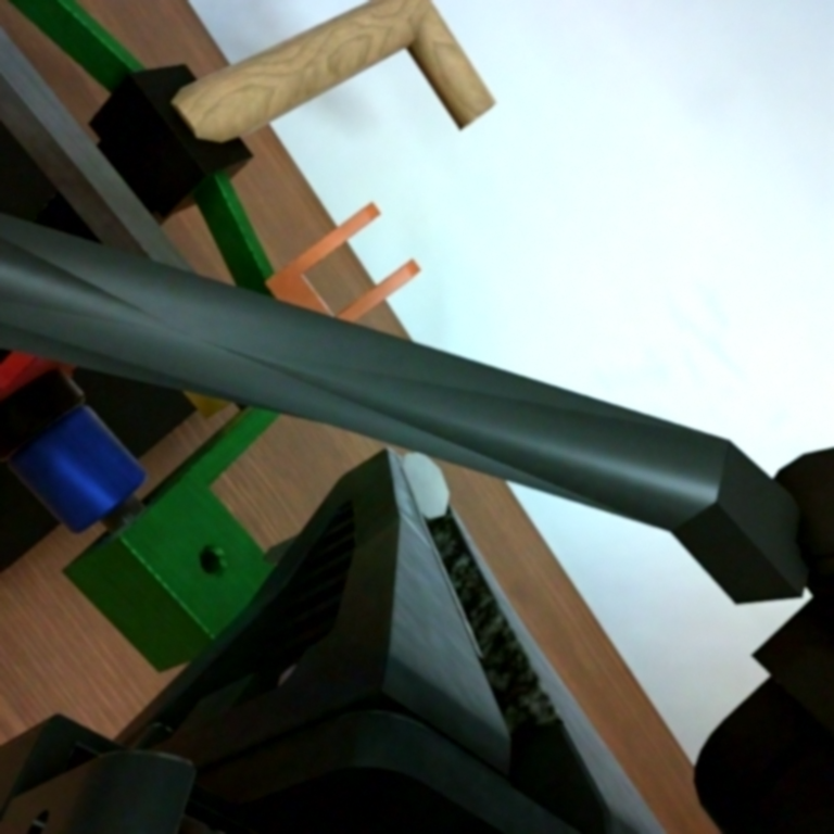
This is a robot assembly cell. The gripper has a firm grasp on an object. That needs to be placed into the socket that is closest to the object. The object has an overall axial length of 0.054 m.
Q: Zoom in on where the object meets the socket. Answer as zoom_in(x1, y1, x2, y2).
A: zoom_in(190, 500, 330, 640)
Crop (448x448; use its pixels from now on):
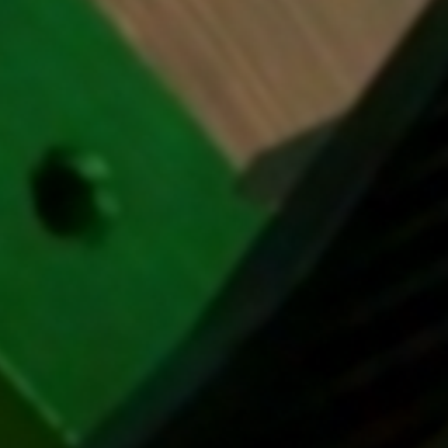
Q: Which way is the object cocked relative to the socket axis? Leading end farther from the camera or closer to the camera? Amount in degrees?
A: farther, 1°
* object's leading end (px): [239, 192]
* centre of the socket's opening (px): [73, 196]
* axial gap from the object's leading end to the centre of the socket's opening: 8.1 mm
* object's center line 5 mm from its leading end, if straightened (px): [280, 173]
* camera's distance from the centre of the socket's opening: 18.7 cm
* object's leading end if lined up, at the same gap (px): [137, 165]
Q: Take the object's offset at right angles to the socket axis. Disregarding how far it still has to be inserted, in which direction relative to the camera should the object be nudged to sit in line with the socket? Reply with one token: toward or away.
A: toward
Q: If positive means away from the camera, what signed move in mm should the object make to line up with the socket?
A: -7.8 mm
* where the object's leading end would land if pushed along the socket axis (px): [175, 222]
